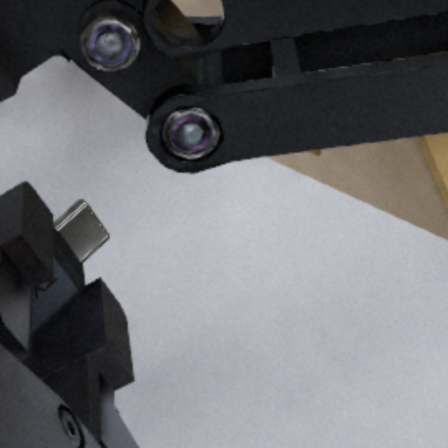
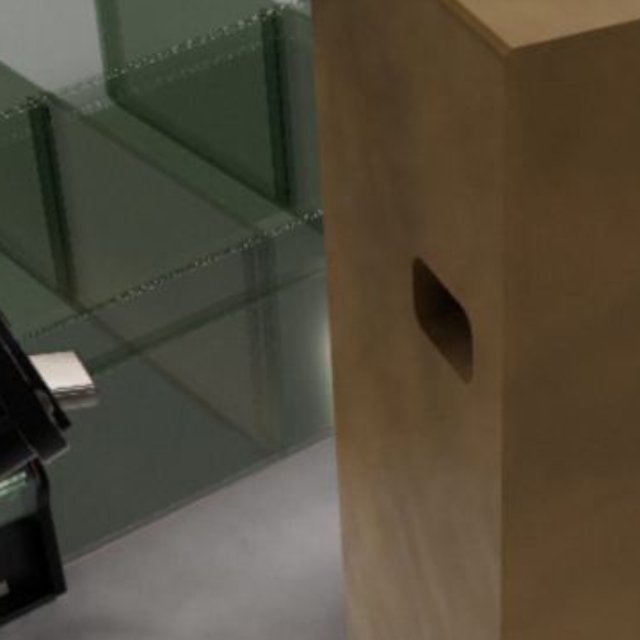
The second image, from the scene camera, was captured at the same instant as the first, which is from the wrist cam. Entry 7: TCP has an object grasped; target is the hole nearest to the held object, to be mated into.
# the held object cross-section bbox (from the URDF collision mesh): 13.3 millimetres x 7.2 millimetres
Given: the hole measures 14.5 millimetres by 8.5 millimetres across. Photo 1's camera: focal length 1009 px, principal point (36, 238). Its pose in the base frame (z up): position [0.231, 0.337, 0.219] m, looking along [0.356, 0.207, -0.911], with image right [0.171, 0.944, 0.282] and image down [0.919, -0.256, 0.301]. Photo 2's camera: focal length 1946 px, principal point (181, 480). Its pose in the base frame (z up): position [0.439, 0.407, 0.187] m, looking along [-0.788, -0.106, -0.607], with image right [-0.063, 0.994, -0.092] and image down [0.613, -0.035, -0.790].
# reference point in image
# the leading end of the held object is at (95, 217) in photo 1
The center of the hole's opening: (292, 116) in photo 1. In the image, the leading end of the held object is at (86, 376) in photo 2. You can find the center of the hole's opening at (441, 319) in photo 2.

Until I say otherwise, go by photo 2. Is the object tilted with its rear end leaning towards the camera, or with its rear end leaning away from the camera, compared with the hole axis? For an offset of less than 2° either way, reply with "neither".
towards

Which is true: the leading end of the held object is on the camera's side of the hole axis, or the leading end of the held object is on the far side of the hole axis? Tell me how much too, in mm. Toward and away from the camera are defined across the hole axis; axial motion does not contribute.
far side, 4.2 mm

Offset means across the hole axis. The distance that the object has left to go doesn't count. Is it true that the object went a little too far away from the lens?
Yes

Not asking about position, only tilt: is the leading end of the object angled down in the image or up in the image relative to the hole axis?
down

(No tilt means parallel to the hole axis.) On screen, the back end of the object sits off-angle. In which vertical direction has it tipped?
Up
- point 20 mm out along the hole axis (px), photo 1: (189, 188)
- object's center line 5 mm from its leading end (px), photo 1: (72, 239)
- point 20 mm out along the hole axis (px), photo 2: (250, 368)
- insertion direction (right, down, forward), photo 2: [0.95, -0.25, 0.19]
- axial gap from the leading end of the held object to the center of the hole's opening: 35.1 mm
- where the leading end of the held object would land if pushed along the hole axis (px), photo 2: (420, 291)
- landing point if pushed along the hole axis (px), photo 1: (280, 88)
